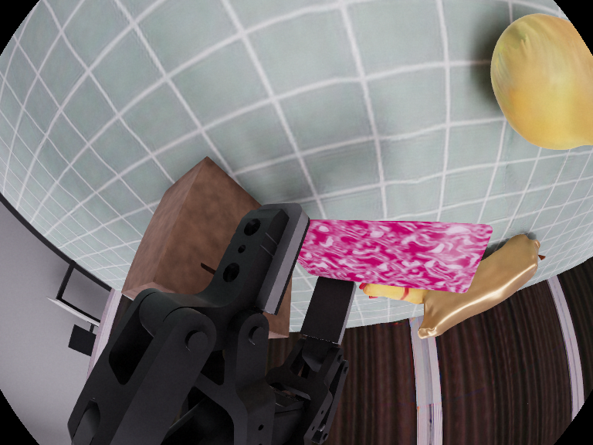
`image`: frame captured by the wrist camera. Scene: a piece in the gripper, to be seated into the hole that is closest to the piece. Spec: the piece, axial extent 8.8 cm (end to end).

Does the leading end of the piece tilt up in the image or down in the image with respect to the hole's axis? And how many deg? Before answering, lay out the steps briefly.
Leading end at [287, 251]
50 mm back along its center line: [388, 262]
If it were straight, that would be at [384, 219]
The difference has a component of 42.1 px down in the image
At about 2.41 px/mm, that's 42.1 / 2.41 = 17.5 mm
Its tail end leans asin(17.5 / 50) = 20° that way, so its leading end points up in the image
=> 20° up

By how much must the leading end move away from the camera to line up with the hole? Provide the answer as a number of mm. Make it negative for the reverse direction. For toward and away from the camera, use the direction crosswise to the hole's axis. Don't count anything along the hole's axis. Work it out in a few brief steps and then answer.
Leading end at [287, 251], hole at [242, 287]
Gap along the axis ≈ 35.5 mm
Pushed straight in, it lands at [238, 267]
Its miss has a component of 1.2 px away from the camera
Scale that way ≈ 1.19 px/mm
Offset = 1.2 / 1.19 = 1.0 mm
=> -1.0

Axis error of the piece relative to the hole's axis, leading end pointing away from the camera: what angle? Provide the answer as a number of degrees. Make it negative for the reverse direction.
4

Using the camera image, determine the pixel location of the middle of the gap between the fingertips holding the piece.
[315, 256]

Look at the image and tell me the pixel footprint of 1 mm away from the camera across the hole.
1.2

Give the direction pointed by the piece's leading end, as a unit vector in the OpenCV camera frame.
[-0.84, -0.03, 0.54]
